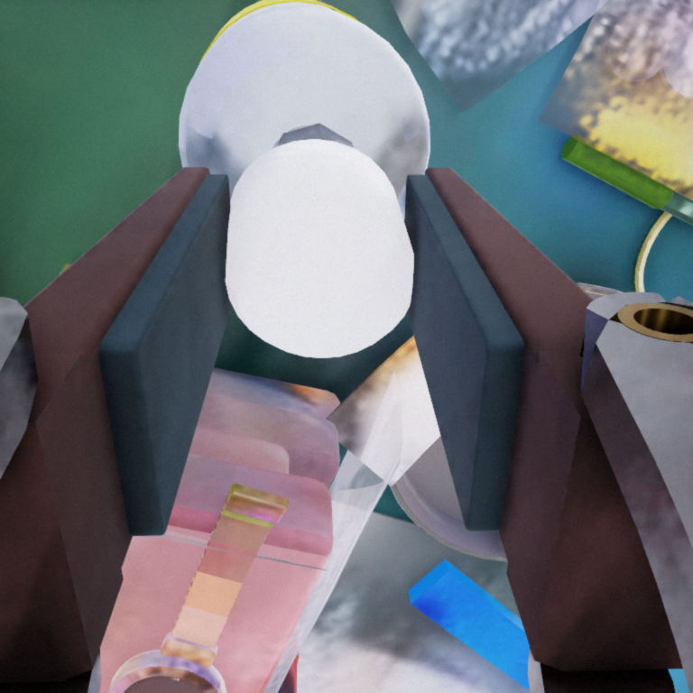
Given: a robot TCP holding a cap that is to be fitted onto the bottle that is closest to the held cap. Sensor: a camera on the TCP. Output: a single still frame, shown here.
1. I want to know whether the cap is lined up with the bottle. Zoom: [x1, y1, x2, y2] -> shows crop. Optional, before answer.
[140, 100, 500, 460]
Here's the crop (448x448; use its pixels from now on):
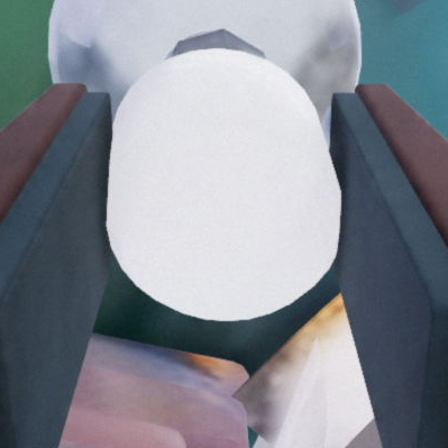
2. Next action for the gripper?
Swing the cap's back end 13° toward the top of the picture, pivoting on its leading end. Move the cap 3.7 mm toward the bottom of the picture. Then push it straight on.
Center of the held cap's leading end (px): [217, 151]
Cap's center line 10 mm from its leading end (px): [218, 190]
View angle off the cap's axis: 28°
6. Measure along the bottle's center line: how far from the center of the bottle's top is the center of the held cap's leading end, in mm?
Unclear from nearly end-on: probably 43 to 60 mm. A side view would settle it.
